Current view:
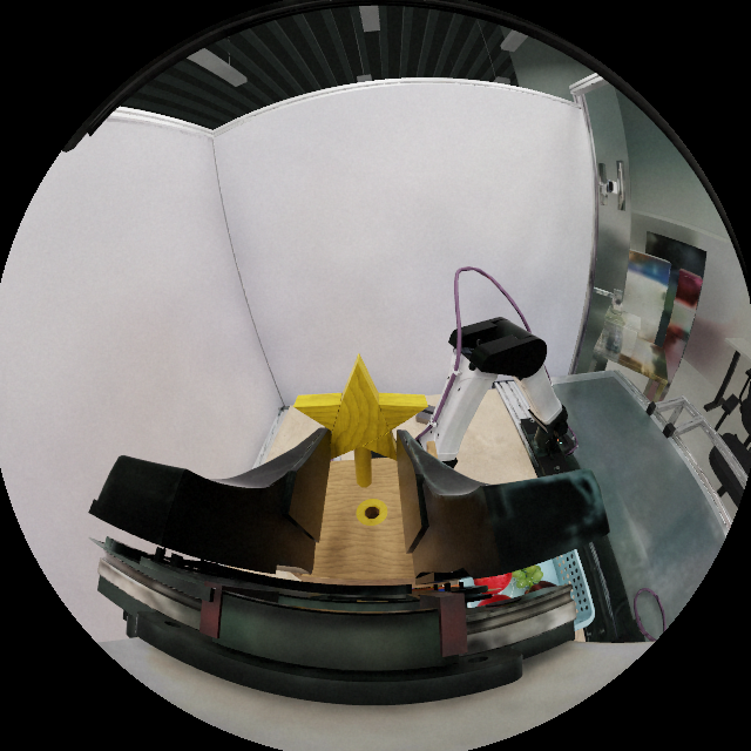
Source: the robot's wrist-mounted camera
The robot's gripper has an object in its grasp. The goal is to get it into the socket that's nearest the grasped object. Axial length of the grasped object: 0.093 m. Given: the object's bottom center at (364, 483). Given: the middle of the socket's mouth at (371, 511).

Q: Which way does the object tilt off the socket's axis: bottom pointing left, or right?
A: left
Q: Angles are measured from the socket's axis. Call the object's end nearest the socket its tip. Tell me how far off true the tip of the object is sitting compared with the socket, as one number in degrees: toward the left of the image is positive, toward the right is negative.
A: 8°
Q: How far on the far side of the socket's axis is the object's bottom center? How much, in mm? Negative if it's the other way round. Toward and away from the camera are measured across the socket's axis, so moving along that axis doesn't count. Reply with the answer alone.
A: 4
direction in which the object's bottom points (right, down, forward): [0.01, 0.87, 0.49]
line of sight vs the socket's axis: 29°
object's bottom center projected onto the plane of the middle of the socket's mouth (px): (371, 506)
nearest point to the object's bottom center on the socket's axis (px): (364, 488)
